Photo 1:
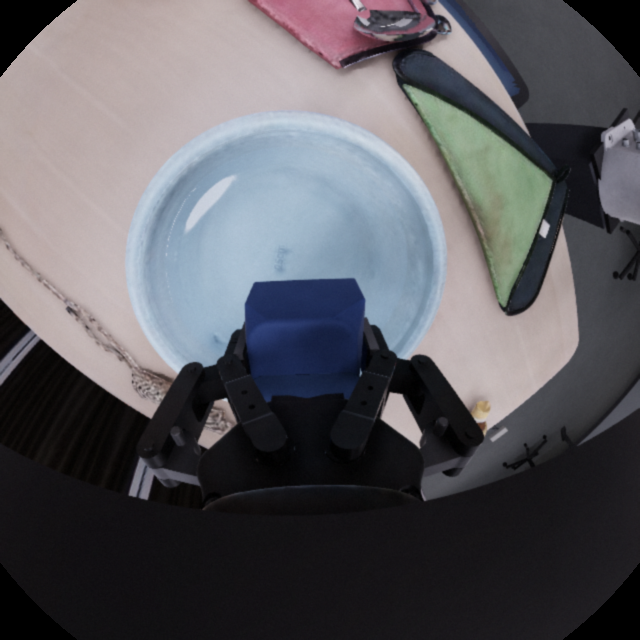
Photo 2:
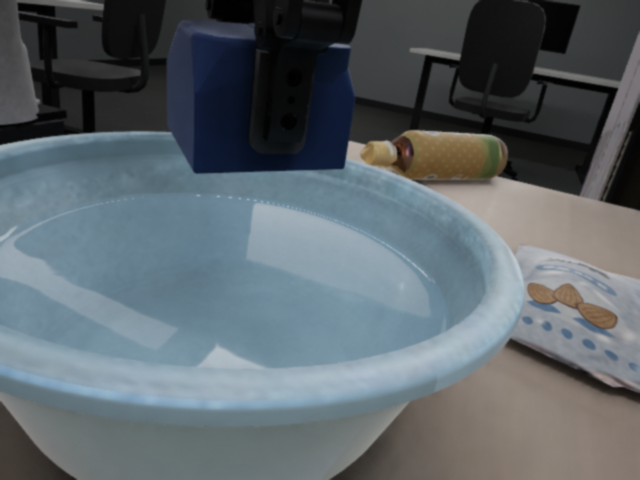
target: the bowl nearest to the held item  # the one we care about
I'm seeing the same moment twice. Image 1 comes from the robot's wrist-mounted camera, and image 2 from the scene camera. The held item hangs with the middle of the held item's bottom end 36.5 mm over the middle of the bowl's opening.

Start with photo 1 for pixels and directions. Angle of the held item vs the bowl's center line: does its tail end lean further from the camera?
no
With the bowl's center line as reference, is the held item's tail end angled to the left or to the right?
left
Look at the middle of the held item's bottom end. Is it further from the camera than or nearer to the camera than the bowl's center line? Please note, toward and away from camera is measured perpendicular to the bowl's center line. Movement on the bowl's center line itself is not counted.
further
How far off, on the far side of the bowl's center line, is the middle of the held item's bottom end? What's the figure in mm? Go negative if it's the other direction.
11
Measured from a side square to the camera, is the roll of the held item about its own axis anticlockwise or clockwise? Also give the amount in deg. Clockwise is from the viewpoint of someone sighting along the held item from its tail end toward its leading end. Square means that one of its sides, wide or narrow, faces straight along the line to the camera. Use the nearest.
0.7° anticlockwise
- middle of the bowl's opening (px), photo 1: (286, 288)
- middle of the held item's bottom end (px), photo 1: (306, 325)
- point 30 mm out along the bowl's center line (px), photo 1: (286, 307)
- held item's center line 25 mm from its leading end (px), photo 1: (306, 345)
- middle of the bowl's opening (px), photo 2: (229, 230)
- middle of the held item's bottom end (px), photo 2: (251, 146)
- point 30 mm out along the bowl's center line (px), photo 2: (234, 167)
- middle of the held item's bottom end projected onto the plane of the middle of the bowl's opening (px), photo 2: (244, 219)
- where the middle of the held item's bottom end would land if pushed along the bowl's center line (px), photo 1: (303, 300)
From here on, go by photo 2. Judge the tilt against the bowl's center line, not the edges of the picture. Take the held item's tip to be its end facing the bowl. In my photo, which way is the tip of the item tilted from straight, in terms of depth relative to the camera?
Away from the camera
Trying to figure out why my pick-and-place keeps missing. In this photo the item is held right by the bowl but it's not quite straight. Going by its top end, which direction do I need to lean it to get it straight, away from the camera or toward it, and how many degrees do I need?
Away from the camera, 3.7°
